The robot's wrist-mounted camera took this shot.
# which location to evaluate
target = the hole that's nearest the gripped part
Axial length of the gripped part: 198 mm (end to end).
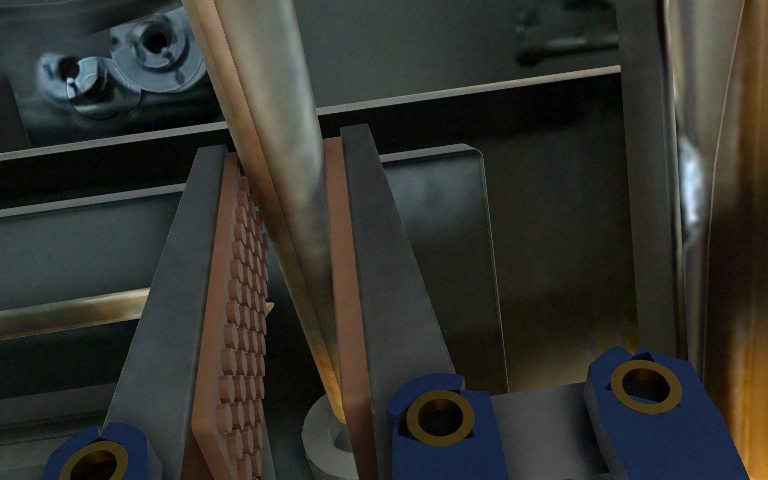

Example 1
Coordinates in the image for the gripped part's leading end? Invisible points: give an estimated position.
(355, 404)
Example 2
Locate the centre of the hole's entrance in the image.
(353, 428)
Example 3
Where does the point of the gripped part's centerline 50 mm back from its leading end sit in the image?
(332, 324)
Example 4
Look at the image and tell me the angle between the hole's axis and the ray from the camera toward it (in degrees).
30°
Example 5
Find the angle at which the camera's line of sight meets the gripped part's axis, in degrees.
21°
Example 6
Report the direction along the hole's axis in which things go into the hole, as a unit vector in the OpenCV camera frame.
[0.10, 0.69, 0.72]
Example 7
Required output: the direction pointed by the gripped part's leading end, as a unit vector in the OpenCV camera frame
[0.07, 0.55, 0.83]
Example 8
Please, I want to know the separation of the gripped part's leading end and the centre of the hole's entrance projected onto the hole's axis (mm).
5 mm
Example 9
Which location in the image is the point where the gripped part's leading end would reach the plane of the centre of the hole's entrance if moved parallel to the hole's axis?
(357, 412)
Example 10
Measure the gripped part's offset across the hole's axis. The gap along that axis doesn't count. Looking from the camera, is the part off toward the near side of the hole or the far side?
Far side
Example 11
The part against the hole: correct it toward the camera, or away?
toward the camera
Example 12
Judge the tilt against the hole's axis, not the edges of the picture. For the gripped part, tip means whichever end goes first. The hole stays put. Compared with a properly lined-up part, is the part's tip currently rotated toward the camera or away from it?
The tip is rotated 11° away from the camera.
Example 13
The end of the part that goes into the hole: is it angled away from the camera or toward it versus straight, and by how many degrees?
Away from the camera, 11°
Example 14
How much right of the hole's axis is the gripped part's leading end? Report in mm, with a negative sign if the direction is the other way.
2
